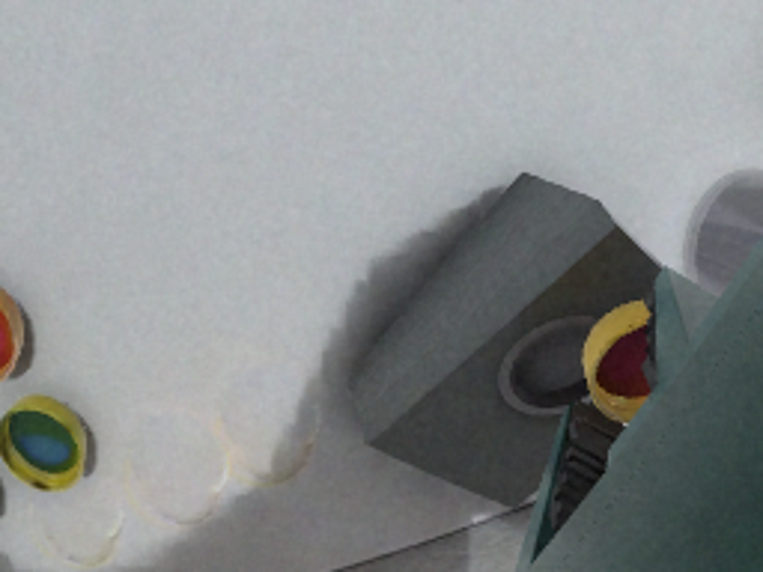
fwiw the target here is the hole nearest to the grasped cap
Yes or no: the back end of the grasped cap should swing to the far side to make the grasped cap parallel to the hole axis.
Yes

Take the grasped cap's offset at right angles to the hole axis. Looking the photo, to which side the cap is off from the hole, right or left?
Right

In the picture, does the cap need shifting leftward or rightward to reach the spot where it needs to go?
It needs shifting leftward.

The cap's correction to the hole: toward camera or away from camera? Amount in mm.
Away from camera, 14.4 mm.

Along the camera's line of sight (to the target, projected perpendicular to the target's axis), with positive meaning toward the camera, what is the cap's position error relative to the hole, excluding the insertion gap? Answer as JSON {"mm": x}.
{"mm": 14.4}
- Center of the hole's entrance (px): [563, 368]
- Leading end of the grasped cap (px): [637, 347]
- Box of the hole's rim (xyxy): [509, 325, 615, 407]
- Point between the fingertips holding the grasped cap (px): [660, 374]
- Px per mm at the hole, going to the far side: 2.7
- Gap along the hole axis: 18.4 mm
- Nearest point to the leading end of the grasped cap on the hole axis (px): [590, 420]
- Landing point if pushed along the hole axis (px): [605, 298]
